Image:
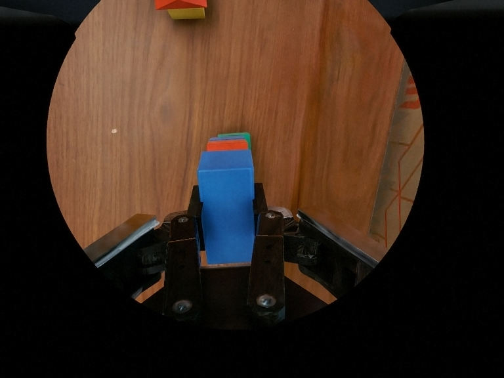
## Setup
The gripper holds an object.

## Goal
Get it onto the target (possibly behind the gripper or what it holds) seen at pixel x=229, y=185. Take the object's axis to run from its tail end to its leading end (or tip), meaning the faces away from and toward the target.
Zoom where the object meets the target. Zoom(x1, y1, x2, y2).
zoom(130, 90, 320, 280)
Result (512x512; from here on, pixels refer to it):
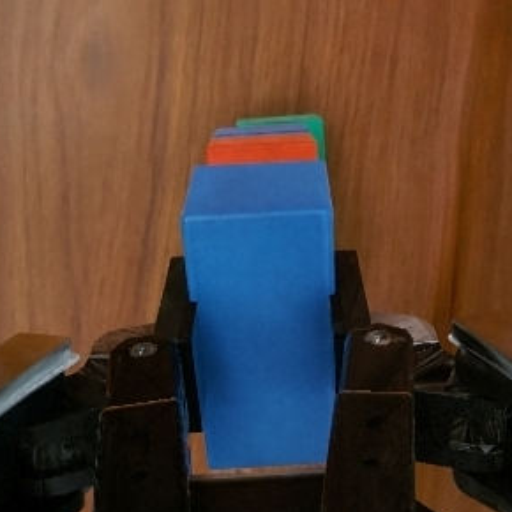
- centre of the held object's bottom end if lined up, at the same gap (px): (270, 284)
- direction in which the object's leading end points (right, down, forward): [-0.06, -0.44, 0.90]
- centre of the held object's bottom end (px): (267, 283)
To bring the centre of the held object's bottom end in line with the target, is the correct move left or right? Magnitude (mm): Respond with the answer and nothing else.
right, 1 mm
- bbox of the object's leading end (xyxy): [192, 158, 332, 395]
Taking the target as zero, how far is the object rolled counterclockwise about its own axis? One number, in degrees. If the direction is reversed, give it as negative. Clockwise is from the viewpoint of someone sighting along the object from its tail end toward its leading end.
-0.3
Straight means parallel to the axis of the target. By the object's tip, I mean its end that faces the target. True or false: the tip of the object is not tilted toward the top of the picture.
False
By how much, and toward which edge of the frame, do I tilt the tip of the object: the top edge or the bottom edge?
12.9° toward the bottom edge
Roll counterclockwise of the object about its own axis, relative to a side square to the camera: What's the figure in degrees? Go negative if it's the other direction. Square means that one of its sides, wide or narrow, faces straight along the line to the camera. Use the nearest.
3.8
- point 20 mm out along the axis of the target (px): (269, 274)
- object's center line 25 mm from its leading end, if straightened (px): (268, 313)
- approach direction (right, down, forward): [-0.08, -0.23, 0.97]
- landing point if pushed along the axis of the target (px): (266, 256)
